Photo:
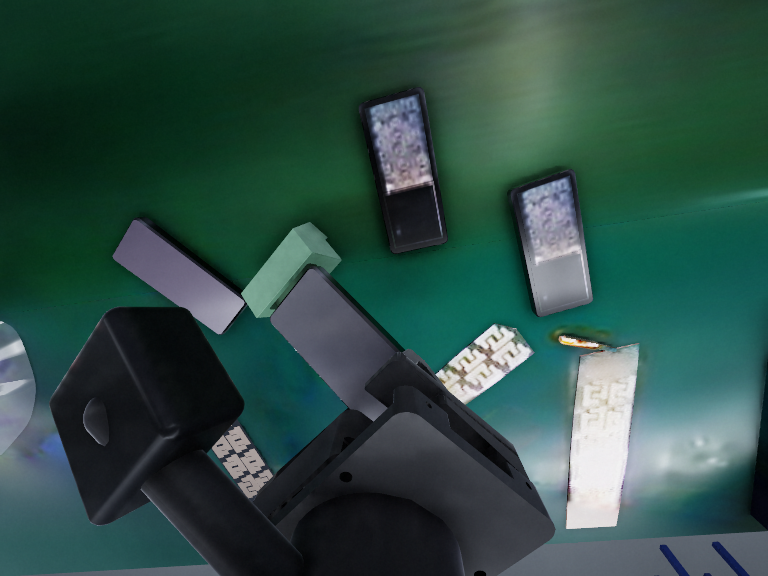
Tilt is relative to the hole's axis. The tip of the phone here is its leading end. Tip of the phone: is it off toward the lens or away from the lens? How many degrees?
Toward the lens, 7°
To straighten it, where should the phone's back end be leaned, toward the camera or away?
It should be leaned toward the camera.
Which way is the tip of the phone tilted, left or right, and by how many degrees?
Left, 7 degrees
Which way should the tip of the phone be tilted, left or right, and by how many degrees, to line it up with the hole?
Right, 7 degrees
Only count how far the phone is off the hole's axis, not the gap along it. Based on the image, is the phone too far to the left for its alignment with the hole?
Yes
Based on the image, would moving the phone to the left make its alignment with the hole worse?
Yes
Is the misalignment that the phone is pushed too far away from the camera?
No
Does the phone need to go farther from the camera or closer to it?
Farther from the camera, by 33.2 mm.
